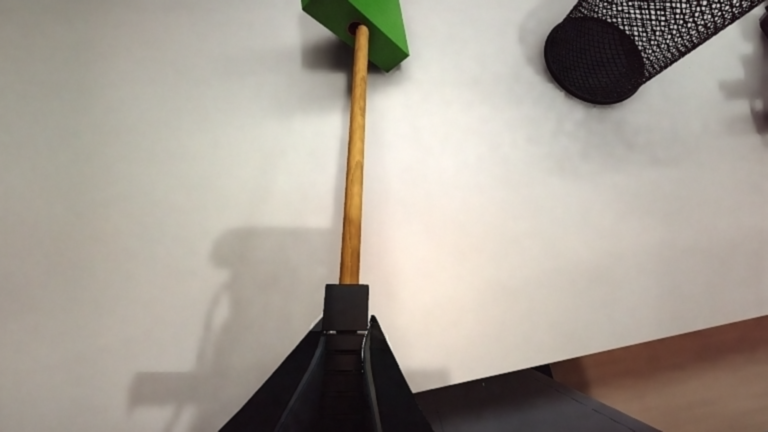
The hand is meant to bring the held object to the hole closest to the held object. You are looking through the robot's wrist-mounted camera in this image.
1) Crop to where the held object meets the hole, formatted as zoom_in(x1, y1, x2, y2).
zoom_in(320, 0, 420, 100)
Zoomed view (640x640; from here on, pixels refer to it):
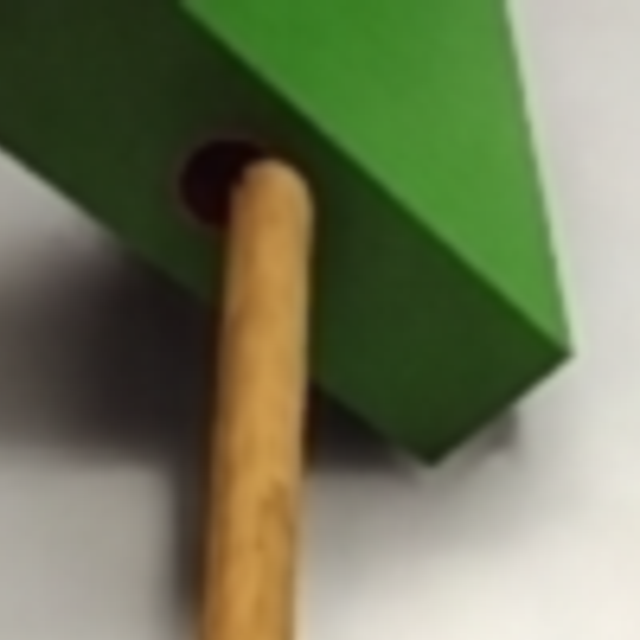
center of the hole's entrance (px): (229, 185)
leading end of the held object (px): (270, 196)
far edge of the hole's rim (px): (236, 228)
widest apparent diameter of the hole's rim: 98 px
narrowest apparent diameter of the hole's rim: 90 px
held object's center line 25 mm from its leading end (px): (261, 375)
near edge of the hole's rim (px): (221, 139)
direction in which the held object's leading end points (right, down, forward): [0.00, -0.93, 0.37]
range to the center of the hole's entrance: 20.0 cm
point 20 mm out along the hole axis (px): (253, 357)
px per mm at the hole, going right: 10.2
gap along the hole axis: 1.5 mm
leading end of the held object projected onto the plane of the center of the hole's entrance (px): (269, 184)
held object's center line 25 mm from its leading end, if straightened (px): (303, 414)
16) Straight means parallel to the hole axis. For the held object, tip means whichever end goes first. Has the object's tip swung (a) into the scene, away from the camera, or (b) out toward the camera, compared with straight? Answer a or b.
a
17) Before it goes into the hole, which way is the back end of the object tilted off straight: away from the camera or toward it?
The back end is tilted 11° toward the camera.
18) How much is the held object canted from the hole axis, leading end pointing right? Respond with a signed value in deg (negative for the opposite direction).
+8
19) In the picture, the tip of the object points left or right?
right
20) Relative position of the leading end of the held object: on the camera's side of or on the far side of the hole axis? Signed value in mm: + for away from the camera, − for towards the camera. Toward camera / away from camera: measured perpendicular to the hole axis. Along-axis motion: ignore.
+0.5
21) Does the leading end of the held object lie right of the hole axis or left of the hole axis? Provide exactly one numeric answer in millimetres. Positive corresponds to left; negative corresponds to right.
-3.9
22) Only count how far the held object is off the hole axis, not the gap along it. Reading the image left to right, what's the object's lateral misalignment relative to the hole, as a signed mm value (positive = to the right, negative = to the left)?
+3.9 mm
